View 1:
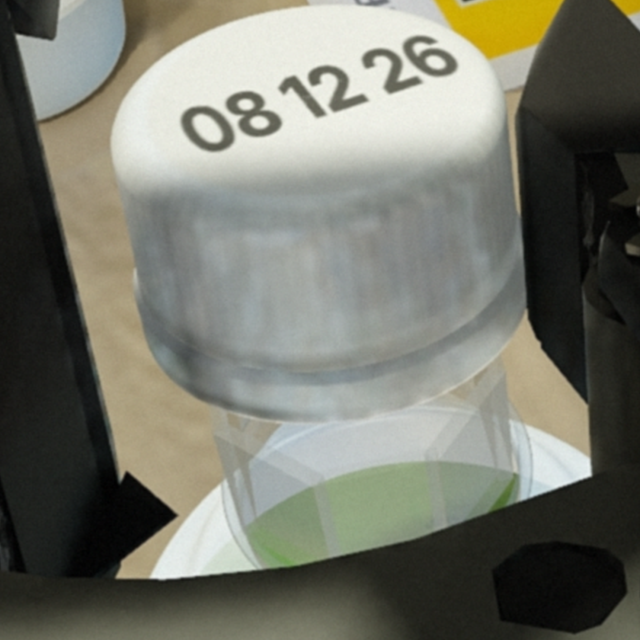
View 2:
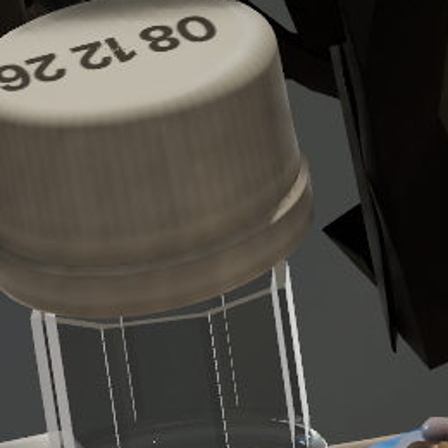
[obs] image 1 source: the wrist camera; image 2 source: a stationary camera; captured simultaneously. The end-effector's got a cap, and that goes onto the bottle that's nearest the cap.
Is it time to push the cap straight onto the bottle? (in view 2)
Not yet. Swing the cap's tail end 2° right and 11° away from the camera, pivoting on its bottom. Shift the cap 2 mm away from the camera. Then slide it straight on.
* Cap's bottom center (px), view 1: (339, 304)
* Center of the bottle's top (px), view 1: (350, 353)
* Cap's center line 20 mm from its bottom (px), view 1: (308, 106)
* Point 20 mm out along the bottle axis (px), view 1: (321, 198)
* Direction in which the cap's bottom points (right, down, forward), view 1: [0.06, 0.77, 0.63]
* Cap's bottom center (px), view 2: (153, 246)
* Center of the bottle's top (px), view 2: (159, 289)
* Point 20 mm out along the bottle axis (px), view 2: (131, 90)
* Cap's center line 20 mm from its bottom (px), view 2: (117, 59)
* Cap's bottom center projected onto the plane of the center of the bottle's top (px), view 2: (160, 293)
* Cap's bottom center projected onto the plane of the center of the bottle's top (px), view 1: (345, 339)
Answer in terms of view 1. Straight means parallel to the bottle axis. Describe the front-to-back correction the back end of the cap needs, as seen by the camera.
Leaning toward the camera
